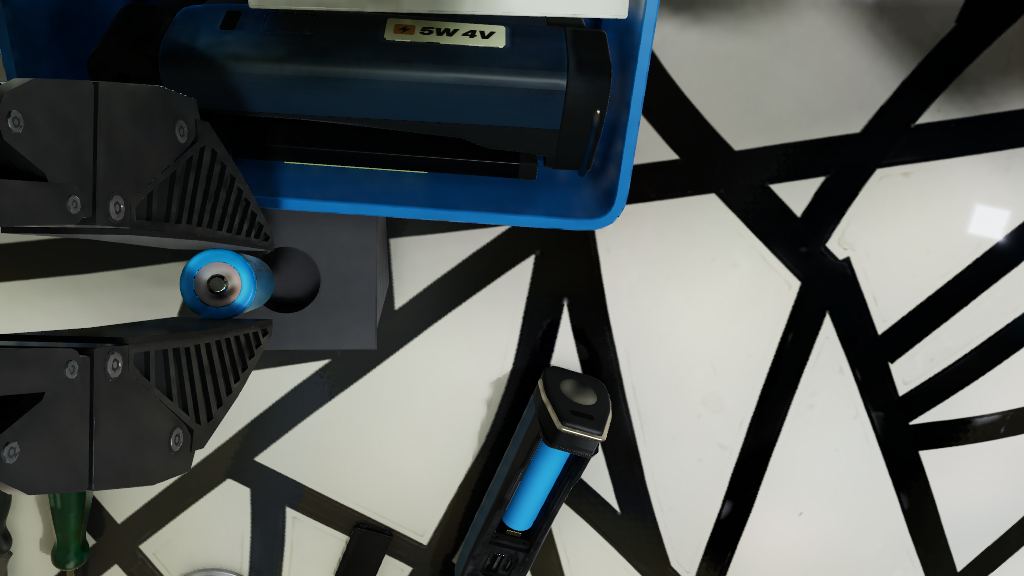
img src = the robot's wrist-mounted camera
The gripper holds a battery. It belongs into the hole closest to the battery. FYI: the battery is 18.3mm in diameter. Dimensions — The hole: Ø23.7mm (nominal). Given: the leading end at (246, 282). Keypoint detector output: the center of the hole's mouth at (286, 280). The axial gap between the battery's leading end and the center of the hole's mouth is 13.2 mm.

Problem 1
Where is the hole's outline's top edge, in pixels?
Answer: (285, 246)
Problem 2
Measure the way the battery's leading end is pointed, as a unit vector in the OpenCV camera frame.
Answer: [-0.23, -0.01, 0.97]
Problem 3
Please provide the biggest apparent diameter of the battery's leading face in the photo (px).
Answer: 58 px
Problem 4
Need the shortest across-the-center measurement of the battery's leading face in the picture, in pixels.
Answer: 54 px
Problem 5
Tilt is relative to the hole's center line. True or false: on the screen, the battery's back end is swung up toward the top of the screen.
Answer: True
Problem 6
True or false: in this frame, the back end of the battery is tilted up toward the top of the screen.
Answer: True
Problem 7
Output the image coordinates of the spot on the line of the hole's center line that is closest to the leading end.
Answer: (283, 282)
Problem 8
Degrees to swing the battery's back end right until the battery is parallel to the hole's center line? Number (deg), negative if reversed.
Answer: -1.0
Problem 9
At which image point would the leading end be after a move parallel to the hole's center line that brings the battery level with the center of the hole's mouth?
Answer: (250, 280)
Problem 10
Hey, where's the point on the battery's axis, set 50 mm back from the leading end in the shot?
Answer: (226, 283)
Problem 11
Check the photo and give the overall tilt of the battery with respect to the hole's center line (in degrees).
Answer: 3.9°
